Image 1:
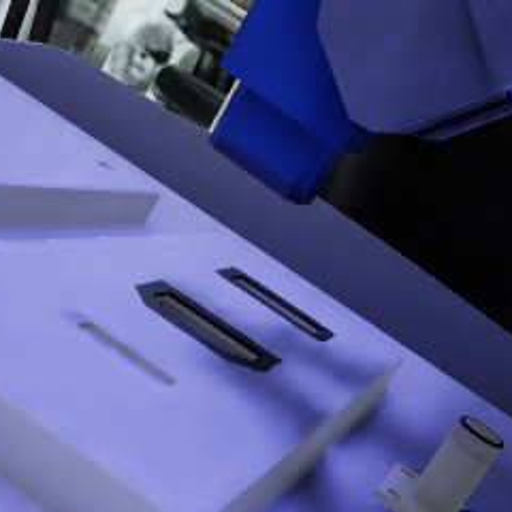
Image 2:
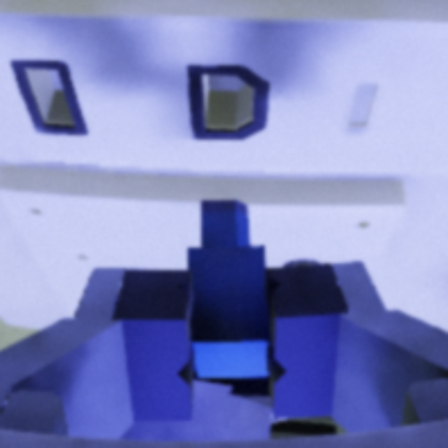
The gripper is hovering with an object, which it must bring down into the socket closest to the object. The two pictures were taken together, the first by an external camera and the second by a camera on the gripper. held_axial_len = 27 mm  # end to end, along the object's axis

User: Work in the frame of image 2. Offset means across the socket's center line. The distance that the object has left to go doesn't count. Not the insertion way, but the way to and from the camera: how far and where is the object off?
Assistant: 5 mm too far from the camera
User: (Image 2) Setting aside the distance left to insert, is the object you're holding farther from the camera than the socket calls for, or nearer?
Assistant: Farther
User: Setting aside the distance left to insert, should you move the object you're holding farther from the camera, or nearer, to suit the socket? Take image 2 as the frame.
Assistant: Nearer
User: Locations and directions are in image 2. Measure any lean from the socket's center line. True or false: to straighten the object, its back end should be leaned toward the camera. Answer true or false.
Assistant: false
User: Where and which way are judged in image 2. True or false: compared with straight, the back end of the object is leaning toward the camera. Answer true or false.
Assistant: true
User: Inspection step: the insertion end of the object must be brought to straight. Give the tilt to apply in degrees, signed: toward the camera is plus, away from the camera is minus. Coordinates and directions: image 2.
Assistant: 2°
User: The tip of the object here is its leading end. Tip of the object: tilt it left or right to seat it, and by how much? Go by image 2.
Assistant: Right by 4°
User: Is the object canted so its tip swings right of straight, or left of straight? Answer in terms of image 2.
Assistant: Left
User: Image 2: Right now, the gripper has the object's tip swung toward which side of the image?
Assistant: Left
